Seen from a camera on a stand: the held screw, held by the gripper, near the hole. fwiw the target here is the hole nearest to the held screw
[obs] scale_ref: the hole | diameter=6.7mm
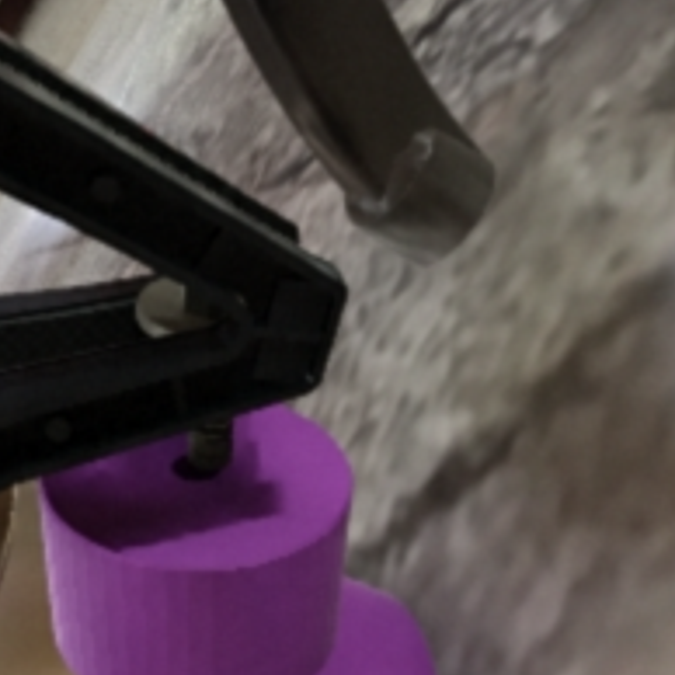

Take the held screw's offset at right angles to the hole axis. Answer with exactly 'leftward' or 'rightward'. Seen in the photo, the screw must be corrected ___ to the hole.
leftward
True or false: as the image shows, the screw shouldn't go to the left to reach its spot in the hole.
False
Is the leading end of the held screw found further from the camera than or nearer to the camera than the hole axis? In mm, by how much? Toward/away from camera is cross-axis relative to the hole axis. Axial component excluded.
1.5 mm nearer
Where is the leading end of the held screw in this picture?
(210, 462)
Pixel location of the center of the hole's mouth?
(196, 467)
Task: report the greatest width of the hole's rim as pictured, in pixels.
51
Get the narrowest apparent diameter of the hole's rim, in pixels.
28
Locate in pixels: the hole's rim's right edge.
(221, 467)
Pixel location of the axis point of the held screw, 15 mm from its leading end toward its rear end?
(215, 360)
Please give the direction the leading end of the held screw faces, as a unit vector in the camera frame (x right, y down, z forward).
[-0.15, 0.80, 0.59]
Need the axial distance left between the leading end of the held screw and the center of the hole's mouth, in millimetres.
1.8
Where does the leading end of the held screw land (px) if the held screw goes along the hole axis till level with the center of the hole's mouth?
(209, 473)
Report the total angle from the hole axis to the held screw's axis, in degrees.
1
